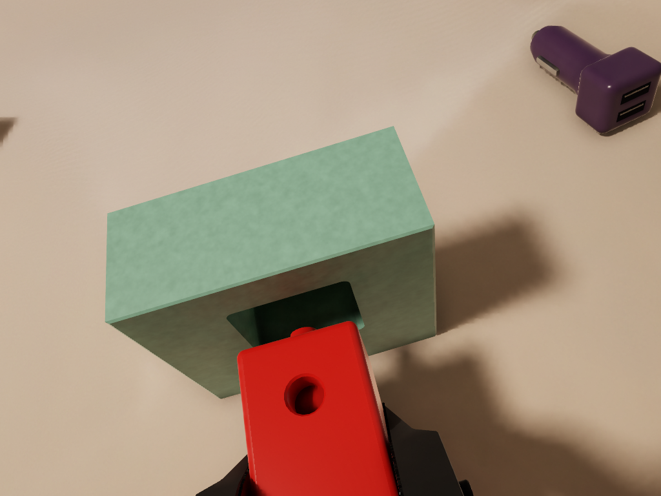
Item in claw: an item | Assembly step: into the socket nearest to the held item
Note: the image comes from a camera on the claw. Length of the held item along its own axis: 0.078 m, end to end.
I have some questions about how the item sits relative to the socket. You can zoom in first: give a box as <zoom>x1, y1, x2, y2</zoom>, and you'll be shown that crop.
<zoom>120, 196, 420, 496</zoom>
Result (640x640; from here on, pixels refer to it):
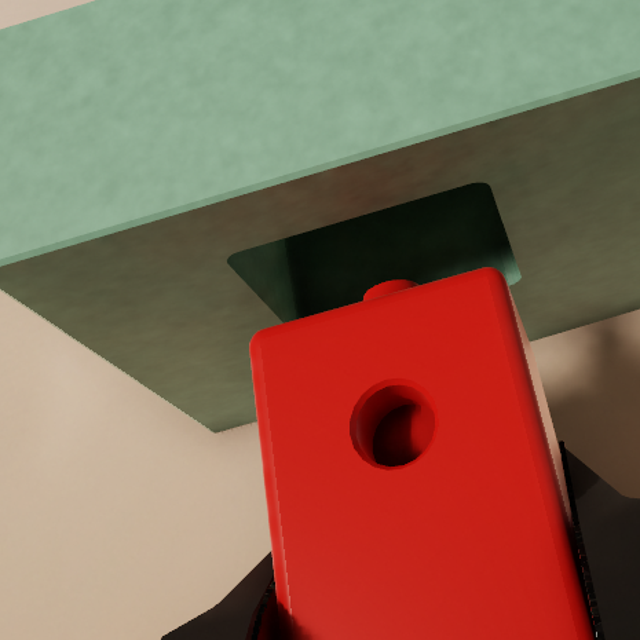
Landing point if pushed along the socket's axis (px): [388, 277]
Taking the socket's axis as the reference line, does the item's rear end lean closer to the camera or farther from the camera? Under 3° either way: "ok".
ok
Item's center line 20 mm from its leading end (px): [415, 418]
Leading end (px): [390, 287]
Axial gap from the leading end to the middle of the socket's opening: 1.7 mm
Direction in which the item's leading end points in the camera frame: [-0.20, -0.81, 0.55]
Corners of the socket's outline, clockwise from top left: [221, 256], [487, 178], [523, 281], [304, 345]
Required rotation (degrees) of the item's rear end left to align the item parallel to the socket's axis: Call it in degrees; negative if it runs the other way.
-1
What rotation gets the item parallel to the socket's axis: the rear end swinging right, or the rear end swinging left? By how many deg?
1° right
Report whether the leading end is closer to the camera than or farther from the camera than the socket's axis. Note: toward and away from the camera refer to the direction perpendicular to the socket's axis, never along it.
Farther
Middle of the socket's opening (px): [386, 270]
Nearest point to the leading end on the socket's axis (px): [388, 281]
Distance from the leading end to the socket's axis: 2.4 mm
